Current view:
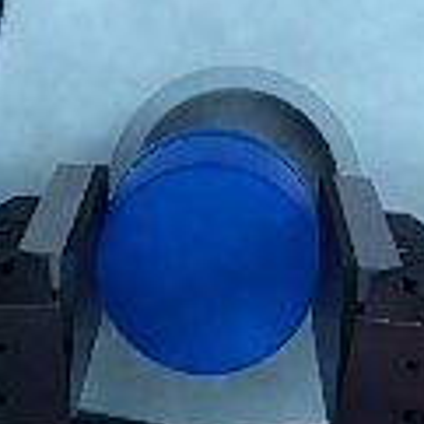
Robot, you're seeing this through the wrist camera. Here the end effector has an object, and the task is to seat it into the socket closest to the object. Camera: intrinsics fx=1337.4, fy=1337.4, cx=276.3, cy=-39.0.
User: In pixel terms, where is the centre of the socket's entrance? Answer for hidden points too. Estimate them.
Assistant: [234, 192]
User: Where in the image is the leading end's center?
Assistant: [211, 228]
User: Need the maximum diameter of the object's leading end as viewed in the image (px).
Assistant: 211
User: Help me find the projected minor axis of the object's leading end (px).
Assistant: 202
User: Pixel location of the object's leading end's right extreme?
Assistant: [318, 227]
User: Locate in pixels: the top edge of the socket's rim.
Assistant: [234, 87]
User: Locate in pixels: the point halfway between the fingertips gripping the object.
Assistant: [210, 255]
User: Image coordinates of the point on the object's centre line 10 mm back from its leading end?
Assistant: [210, 254]
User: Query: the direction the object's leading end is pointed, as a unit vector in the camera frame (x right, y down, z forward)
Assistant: [-0.03, -0.15, 0.99]
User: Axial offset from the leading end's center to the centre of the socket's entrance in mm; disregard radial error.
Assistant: Unclear from nearly end-on: about 12 to 35 mm. A side view would help.
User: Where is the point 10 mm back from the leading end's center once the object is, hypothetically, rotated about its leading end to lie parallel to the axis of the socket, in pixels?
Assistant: [209, 248]
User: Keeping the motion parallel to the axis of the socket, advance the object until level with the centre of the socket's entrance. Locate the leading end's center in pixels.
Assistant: [215, 193]
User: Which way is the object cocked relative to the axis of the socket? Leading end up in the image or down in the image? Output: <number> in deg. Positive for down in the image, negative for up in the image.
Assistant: -5
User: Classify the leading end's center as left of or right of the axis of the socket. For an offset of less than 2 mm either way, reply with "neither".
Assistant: left
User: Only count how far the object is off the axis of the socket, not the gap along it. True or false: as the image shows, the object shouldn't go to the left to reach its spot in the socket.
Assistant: True
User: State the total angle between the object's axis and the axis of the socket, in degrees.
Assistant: 5
